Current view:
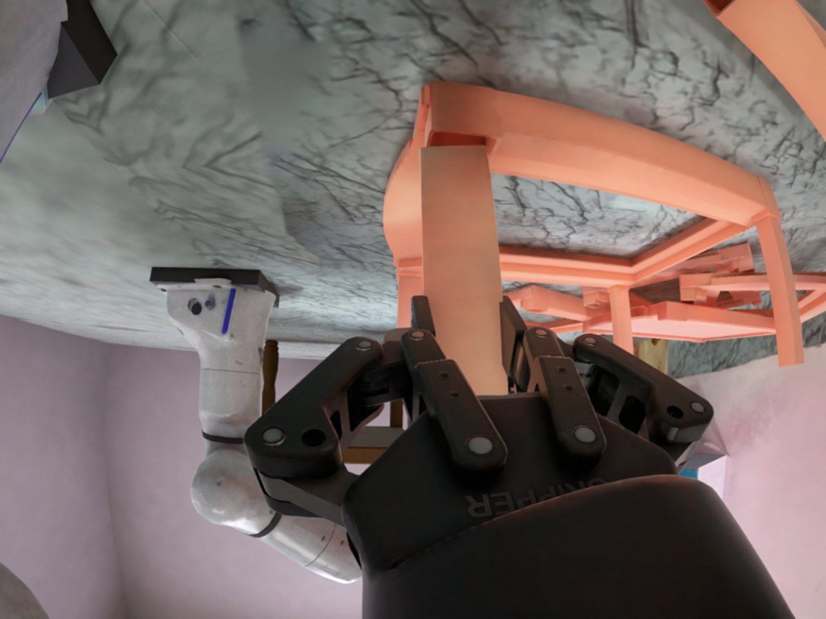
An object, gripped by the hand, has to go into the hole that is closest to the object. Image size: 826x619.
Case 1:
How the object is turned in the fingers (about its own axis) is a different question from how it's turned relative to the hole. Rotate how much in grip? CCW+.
-8°

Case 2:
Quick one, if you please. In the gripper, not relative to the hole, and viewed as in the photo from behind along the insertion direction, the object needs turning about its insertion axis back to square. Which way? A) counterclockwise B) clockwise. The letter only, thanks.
B

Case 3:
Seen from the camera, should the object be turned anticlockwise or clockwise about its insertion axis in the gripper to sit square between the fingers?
Clockwise

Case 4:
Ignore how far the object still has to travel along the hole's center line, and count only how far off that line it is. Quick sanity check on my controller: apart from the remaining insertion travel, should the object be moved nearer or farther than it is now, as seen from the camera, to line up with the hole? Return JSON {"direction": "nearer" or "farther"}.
{"direction": "farther"}

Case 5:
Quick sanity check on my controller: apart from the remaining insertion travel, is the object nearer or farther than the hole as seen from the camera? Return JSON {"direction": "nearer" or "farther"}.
{"direction": "nearer"}

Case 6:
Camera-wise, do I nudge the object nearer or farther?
farther

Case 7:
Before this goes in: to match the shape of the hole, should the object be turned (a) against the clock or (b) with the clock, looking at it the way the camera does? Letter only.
b

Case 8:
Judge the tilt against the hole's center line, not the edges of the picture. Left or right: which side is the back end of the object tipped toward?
Right

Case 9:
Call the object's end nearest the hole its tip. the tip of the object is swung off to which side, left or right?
left

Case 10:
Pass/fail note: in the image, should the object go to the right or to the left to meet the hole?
To the right

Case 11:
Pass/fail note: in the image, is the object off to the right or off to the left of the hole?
Off to the left

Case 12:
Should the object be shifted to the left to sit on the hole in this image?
No
